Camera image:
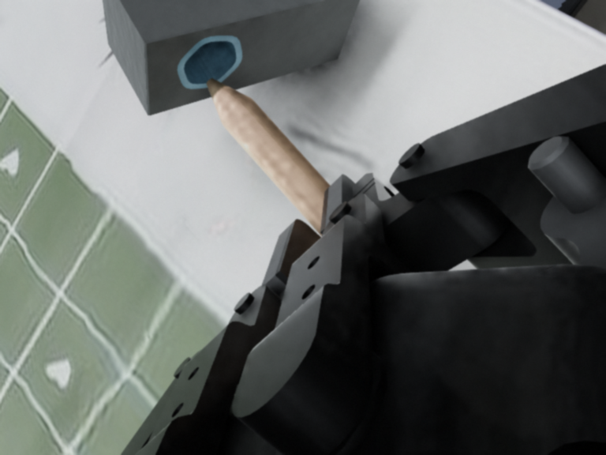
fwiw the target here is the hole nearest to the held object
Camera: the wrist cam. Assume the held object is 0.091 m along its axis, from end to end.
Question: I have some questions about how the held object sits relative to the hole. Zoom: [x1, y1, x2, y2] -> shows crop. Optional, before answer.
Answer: [130, 10, 340, 220]
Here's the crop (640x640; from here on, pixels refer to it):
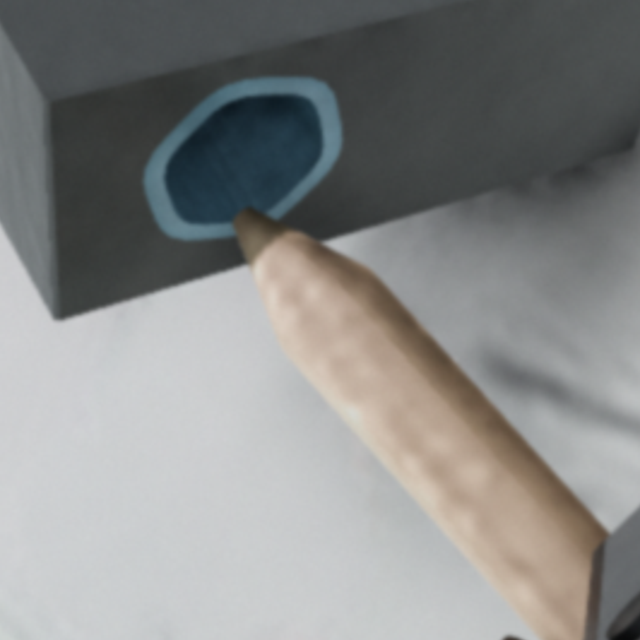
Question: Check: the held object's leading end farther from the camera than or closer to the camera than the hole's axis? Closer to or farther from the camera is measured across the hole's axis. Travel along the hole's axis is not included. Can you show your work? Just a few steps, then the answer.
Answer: Leading end at x=242, y=216, hole at x=245, y=161
Gap along the axis ≈ 3.2 mm
Pushed straight in, it lands at x=228, y=193
Its miss has a component of 17.5 px farther from the camera
Scale that way ≈ 6.42 px/mm
Offset = 17.5 / 6.42 = 2.7 mm
=> Farther
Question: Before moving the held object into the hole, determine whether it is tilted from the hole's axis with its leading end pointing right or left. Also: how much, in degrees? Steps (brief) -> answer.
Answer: Leading end at x=242, y=216
30 mm back along its center line: x=443, y=440
If it were straight, that would be at x=388, y=452
The difference has a component of 53.3 px right
At about 10.57 px/mm, that's 53.3 / 10.57 = 5.0 mm
Its back end leans asin(5.0 / 30) = 10° that way, so its leading end points left
=> Left, 10 degrees
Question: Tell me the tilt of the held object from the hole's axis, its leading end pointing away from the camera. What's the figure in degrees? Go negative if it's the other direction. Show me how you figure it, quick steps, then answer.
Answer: If it were straight, the held object would be seen about 55° from end-on
It's seen about 67° from end-on
Its back end leans 67 - 55 = 12° farther from the camera, so its leading end points closer to the camera
=> -12
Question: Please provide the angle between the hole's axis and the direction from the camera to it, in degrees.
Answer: 53 degrees
